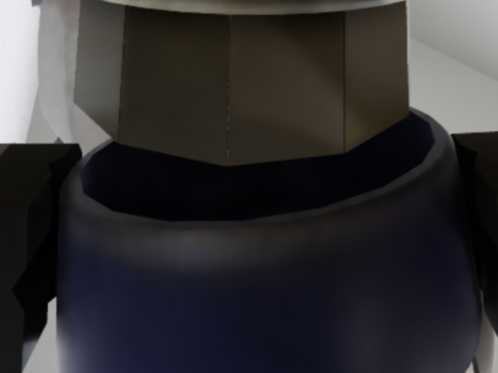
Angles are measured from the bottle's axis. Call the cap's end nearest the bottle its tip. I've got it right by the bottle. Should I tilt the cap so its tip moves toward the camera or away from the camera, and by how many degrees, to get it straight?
Tip toward the camera, 11.3°

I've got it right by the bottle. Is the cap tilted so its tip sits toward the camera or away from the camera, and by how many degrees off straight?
Tip away from the camera, 11.3°

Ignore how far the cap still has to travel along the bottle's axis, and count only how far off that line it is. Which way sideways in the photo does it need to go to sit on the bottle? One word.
left

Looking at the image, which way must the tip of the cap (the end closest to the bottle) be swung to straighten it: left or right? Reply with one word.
right

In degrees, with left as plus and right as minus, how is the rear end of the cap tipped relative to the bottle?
-6.2°

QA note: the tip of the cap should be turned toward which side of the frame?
Right
